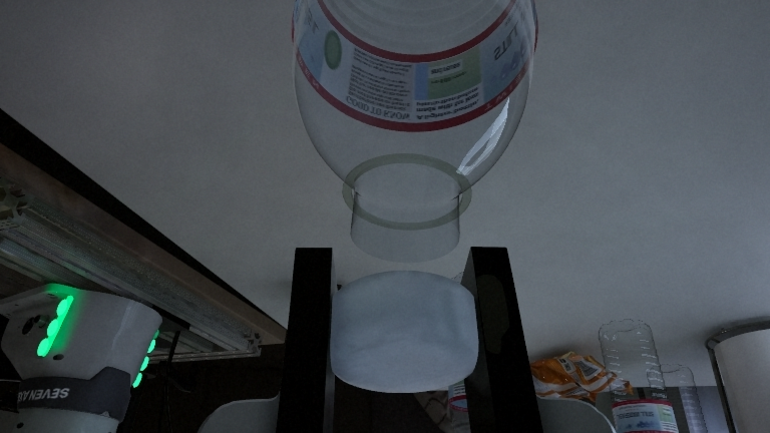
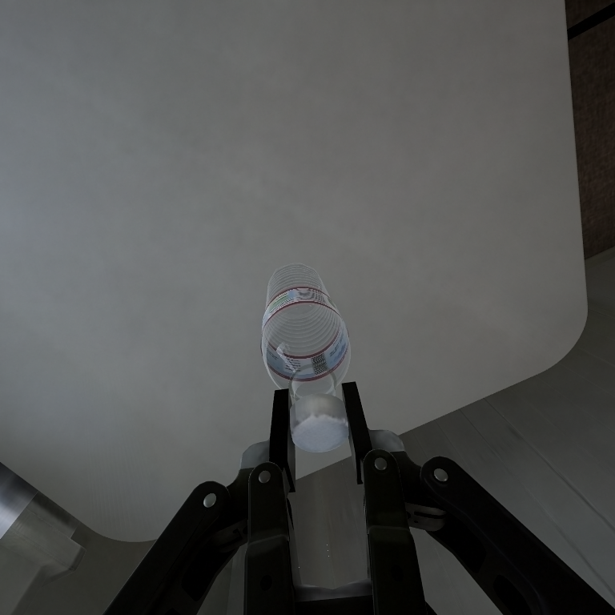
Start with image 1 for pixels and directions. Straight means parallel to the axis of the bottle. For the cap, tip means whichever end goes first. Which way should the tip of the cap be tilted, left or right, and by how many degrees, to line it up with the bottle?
Right, 4 degrees

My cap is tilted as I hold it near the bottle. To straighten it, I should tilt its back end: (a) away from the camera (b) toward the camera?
a

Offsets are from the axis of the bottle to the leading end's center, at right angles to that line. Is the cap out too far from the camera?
Yes
